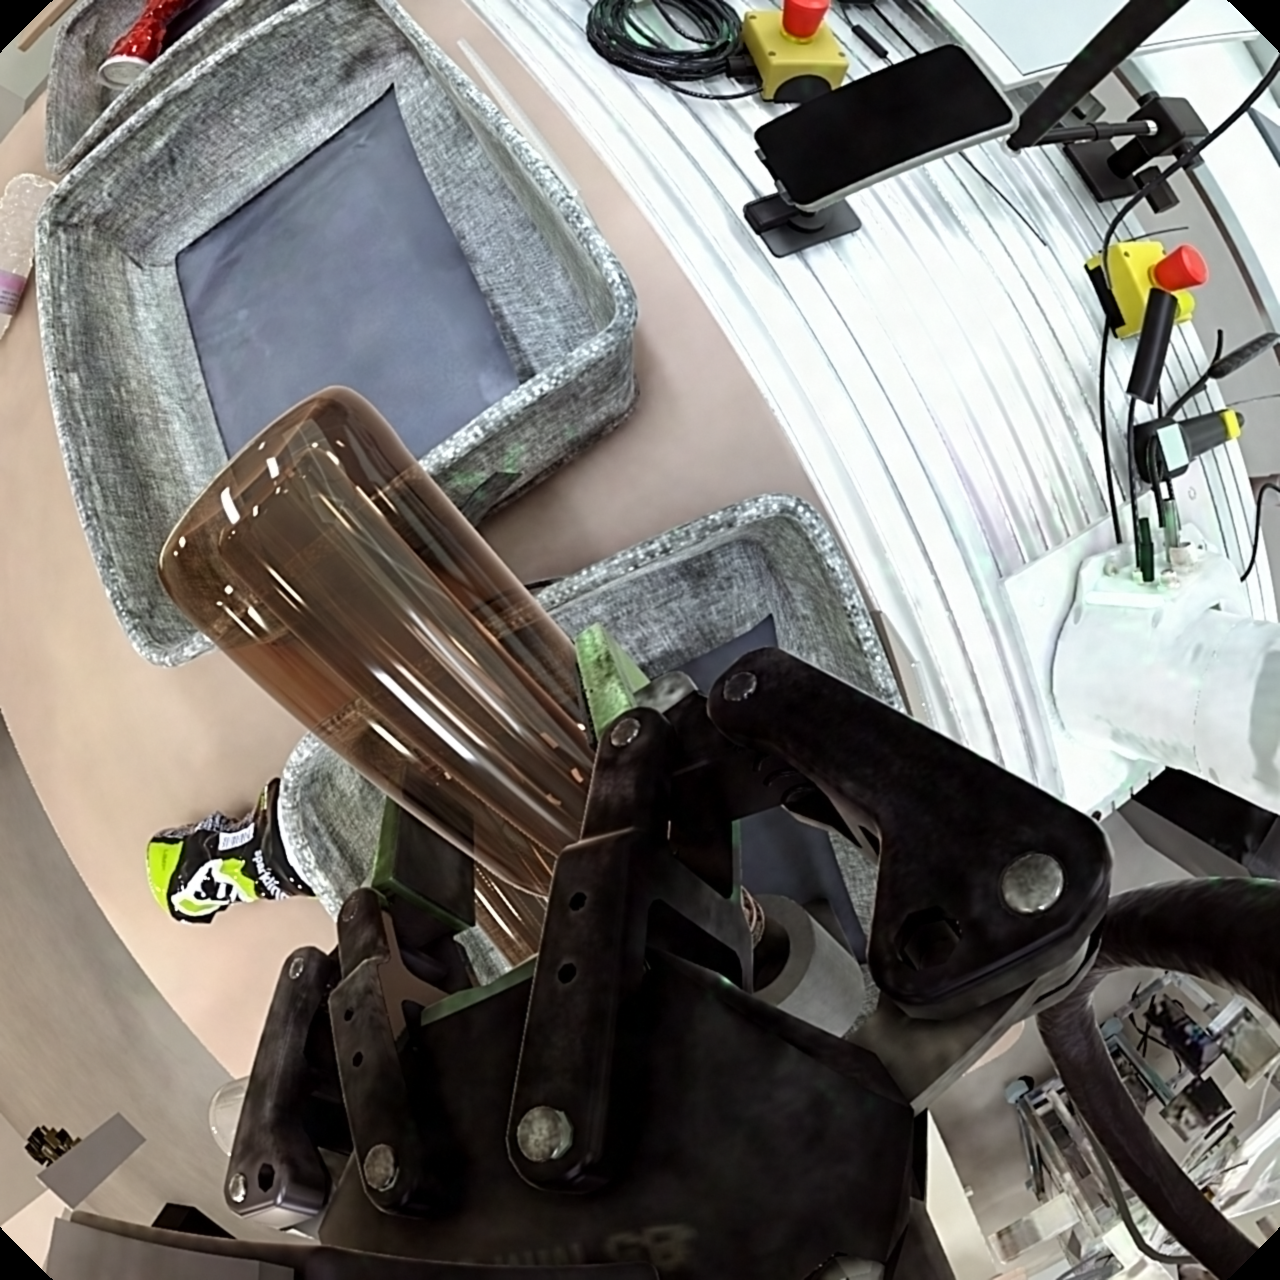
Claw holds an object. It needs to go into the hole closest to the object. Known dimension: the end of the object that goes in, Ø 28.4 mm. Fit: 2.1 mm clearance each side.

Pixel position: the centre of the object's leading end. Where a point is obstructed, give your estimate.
(732, 929)
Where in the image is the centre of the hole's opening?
(749, 954)
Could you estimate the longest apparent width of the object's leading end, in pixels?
72
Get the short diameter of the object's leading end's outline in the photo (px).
59
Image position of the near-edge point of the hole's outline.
(778, 976)
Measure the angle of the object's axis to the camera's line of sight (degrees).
33.2
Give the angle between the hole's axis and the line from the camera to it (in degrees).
36.1
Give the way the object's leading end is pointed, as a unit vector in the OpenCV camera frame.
[0.54, 0.67, 0.51]
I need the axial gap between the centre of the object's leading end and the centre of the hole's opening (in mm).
17.8
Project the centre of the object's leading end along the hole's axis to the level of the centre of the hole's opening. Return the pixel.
(755, 947)
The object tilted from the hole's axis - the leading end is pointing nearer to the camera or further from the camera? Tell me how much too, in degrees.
5.7 deg further
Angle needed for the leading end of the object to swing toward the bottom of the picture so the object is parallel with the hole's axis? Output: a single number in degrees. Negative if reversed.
0.9
